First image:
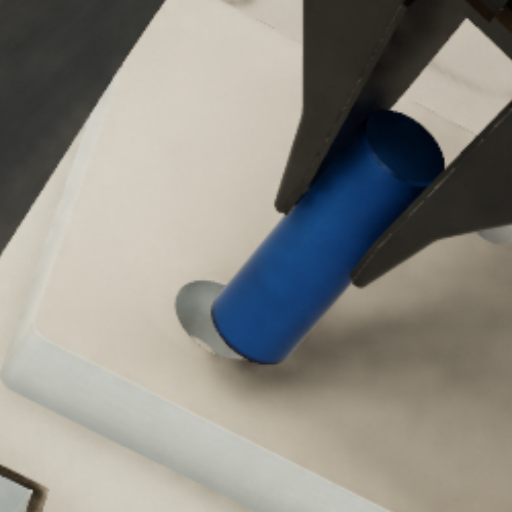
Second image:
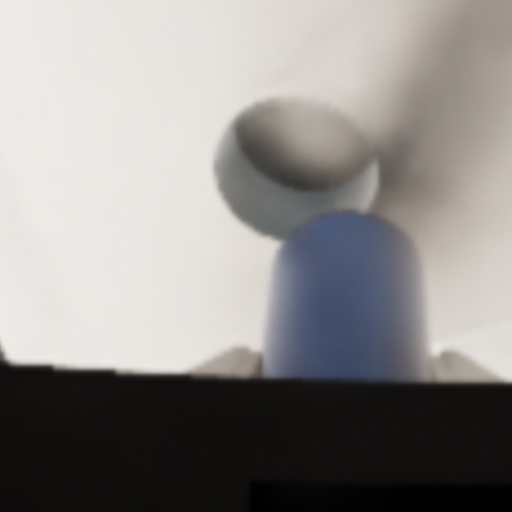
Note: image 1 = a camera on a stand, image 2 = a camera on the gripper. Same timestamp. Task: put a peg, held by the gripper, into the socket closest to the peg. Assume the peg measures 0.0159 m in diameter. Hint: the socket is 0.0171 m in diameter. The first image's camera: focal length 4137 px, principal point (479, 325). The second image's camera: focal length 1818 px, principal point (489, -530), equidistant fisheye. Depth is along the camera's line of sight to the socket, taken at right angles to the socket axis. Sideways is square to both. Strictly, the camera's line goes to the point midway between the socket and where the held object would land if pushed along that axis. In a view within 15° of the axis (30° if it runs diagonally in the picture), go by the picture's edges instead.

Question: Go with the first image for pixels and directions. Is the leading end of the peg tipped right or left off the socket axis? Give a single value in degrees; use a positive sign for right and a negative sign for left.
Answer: -4
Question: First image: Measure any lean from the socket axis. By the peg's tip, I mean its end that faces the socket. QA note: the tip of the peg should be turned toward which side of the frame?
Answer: Right
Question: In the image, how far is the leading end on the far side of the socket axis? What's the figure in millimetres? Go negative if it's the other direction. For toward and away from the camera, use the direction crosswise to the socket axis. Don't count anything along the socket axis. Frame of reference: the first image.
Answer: -8.7
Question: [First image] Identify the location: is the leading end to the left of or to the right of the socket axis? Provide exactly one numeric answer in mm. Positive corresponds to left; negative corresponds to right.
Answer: -5.1
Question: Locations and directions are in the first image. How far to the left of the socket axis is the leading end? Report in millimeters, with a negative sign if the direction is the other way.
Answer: -5.1
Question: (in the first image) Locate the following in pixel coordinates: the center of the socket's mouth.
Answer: (221, 319)
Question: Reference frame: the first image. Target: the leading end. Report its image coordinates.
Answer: (250, 328)
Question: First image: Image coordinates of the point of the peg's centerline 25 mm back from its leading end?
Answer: (325, 240)
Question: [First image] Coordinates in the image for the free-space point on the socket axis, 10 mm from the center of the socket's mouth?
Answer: (246, 282)
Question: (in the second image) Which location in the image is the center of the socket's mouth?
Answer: (295, 170)
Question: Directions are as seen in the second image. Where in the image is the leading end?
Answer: (348, 278)
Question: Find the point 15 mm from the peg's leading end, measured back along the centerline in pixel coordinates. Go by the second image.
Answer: (346, 344)
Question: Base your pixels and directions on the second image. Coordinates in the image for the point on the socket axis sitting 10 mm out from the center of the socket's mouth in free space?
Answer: (285, 209)
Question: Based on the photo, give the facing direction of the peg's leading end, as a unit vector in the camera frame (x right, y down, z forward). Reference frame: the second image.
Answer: [-0.06, 0.00, 1.00]
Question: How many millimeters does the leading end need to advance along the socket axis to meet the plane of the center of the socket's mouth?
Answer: 9.4 mm
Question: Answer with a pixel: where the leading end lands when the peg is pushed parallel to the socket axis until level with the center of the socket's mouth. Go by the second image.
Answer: (355, 239)
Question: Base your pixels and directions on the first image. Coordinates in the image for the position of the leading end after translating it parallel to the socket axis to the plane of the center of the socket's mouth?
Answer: (226, 363)
